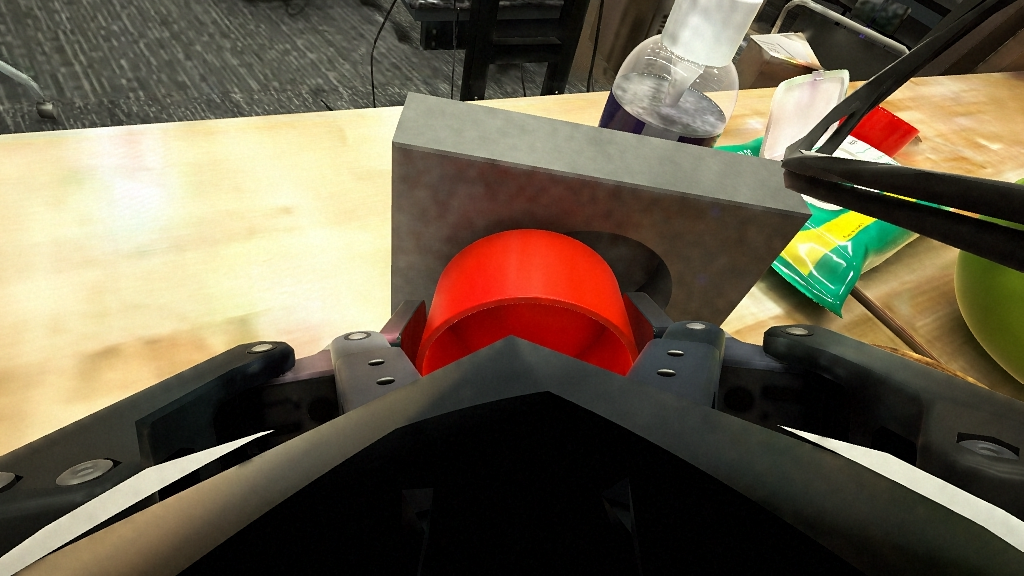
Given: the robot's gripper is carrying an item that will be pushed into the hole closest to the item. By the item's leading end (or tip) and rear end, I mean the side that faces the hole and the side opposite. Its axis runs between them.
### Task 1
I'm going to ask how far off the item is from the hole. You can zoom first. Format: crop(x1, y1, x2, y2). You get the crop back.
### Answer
crop(220, 46, 750, 576)
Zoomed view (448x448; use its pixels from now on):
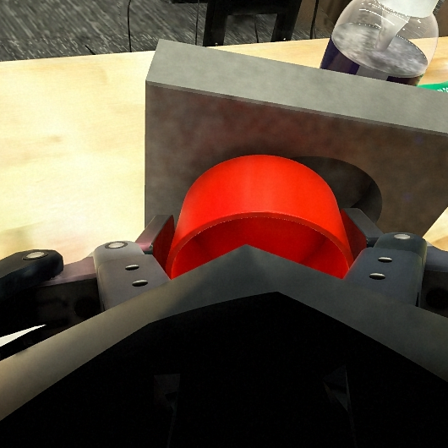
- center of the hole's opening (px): (303, 213)
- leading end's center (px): (259, 217)
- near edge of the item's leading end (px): (254, 152)
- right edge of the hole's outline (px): (381, 210)
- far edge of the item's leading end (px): (264, 268)
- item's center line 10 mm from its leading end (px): (259, 234)
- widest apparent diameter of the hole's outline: 155 px
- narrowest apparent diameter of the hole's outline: 100 px
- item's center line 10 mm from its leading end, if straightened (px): (259, 237)
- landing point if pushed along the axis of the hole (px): (259, 205)
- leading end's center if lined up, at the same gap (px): (304, 224)
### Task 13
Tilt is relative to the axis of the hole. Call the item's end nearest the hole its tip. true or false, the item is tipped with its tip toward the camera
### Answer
false
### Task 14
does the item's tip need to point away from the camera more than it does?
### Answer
no
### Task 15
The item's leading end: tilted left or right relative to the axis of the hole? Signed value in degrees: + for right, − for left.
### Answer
-1
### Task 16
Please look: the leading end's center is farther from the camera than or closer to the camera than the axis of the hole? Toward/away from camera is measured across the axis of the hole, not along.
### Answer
closer
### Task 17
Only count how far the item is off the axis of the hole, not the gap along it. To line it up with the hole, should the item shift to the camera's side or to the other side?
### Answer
the other side
